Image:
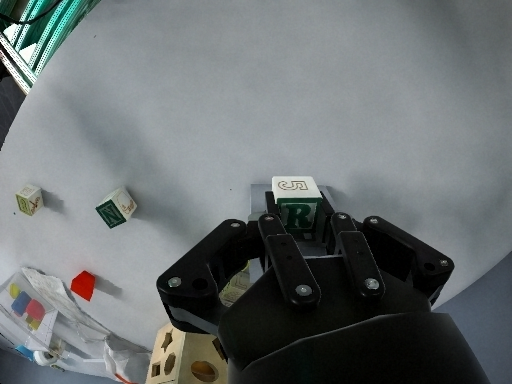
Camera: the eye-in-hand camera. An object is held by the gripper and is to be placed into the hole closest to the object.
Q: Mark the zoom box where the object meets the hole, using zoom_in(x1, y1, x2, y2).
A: zoom_in(240, 170, 340, 270)
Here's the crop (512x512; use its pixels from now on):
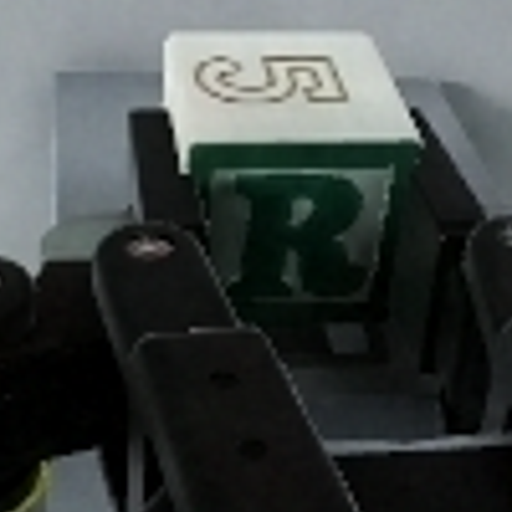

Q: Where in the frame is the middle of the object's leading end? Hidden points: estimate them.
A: (268, 262)

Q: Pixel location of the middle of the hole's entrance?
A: (245, 286)

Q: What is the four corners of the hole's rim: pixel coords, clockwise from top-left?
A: (134, 226), (329, 227), (370, 352), (146, 354)

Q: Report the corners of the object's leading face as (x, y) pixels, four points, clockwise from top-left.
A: (157, 205), (348, 202), (390, 325), (173, 332)

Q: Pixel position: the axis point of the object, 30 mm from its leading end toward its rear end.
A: (287, 82)

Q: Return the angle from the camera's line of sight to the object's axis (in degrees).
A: 53°

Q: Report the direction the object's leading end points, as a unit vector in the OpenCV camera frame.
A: [0.00, 0.87, 0.50]

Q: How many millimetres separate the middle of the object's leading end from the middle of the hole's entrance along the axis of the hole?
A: 3 mm

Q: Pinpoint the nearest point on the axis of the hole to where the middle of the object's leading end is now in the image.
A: (248, 267)

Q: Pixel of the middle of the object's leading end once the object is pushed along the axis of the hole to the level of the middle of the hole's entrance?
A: (265, 281)

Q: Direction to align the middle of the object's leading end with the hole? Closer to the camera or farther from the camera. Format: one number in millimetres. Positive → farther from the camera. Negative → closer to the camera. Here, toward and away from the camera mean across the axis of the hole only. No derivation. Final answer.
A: -2

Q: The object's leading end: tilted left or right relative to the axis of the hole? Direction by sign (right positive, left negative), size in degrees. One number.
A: 1

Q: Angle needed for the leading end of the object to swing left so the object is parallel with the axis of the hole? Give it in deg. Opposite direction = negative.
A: 1

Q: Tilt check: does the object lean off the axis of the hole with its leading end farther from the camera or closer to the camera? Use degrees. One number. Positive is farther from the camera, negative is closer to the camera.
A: 2

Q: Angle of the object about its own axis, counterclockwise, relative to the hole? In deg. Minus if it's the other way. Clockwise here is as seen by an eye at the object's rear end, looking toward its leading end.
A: 0
